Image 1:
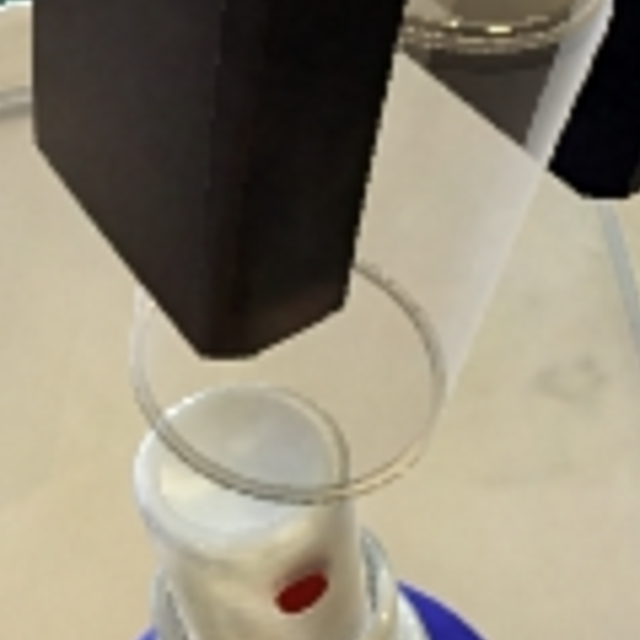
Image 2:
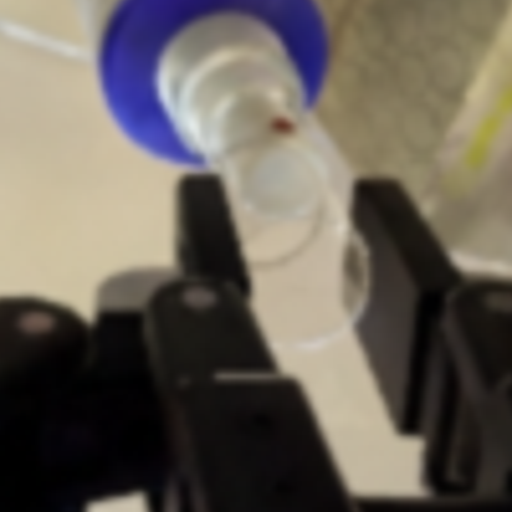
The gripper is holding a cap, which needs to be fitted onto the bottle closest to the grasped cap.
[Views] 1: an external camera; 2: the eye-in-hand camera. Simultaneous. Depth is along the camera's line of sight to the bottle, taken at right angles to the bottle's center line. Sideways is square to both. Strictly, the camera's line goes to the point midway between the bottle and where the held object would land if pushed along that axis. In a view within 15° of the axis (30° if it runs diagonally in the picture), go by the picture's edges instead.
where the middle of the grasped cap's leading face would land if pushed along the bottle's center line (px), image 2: (251, 190)
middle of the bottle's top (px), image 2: (285, 182)
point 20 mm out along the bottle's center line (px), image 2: (319, 242)
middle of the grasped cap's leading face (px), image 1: (290, 363)
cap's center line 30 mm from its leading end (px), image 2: (289, 265)
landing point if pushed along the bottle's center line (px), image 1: (295, 409)
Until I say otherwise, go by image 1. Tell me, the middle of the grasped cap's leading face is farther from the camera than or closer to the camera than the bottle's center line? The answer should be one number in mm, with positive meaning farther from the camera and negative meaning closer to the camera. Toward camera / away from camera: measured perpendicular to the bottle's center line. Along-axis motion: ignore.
+4
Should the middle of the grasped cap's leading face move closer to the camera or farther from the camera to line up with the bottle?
closer
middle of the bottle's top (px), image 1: (239, 460)
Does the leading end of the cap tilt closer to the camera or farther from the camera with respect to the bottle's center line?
farther
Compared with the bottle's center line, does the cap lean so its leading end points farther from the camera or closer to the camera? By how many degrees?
farther, 8°
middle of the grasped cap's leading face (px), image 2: (258, 204)
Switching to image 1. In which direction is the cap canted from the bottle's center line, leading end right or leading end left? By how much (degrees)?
left, 12°
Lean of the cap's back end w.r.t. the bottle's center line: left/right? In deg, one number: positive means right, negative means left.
+12
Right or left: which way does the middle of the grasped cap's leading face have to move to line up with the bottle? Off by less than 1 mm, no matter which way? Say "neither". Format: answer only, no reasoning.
left
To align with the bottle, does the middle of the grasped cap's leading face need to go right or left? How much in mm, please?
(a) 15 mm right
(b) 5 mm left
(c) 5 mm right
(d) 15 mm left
b
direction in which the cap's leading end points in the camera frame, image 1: [-0.37, 0.60, 0.71]
